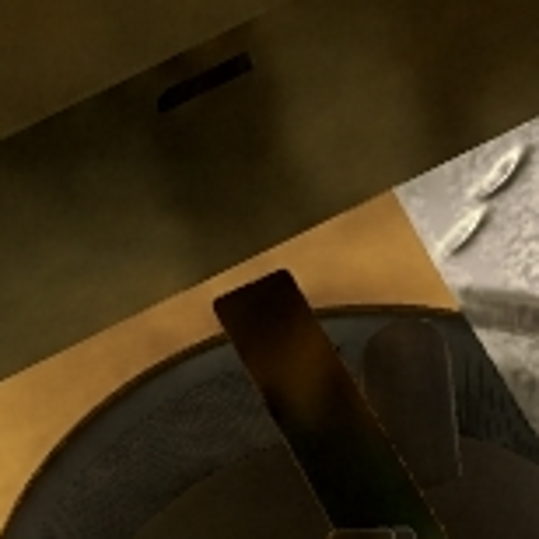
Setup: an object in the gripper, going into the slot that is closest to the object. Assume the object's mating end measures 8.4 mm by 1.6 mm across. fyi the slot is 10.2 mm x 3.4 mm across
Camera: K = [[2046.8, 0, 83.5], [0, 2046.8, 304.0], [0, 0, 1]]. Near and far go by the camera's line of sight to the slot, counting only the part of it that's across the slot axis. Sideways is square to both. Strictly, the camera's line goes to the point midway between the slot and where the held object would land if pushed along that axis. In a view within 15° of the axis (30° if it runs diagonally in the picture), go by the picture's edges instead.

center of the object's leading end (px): (248, 283)
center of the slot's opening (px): (205, 81)
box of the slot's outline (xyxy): [157, 52, 254, 113]
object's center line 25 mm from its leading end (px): (380, 506)
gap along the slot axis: 16.3 mm
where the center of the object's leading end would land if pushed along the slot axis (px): (171, 155)
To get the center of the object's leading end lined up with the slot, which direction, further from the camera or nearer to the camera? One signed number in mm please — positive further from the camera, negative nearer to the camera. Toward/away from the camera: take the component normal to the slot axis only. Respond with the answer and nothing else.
-8.0
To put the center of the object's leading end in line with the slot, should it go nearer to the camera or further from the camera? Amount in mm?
nearer, 8.0 mm
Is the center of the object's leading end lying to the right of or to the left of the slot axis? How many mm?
left, 6.4 mm
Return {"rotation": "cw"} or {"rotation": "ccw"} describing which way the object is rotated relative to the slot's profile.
{"rotation": "cw"}
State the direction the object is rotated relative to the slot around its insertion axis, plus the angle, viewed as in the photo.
clockwise, 6.3°
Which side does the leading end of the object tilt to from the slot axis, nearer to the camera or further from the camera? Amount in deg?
nearer, 2.6 deg
